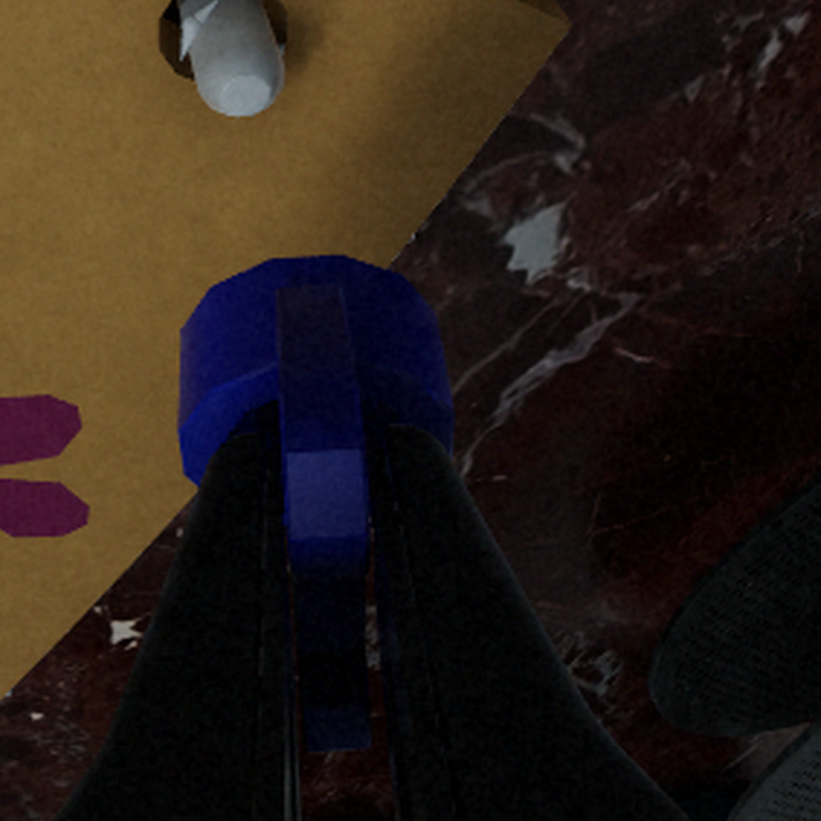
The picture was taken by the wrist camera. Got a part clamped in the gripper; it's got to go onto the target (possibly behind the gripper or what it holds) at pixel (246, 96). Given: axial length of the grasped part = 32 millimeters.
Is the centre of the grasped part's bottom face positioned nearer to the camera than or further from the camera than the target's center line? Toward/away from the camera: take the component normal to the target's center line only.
further
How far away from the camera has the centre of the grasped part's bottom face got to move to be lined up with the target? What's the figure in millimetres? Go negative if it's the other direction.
-4
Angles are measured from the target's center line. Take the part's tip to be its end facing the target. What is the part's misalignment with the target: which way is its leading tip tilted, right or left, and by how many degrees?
Right, 8 degrees
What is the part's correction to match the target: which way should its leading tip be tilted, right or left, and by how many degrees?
Left, 8 degrees
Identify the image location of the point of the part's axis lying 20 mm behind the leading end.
x=323, y=526
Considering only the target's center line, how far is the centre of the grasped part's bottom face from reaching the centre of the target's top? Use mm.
32 mm
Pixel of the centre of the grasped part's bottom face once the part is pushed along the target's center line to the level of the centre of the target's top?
x=246, y=126
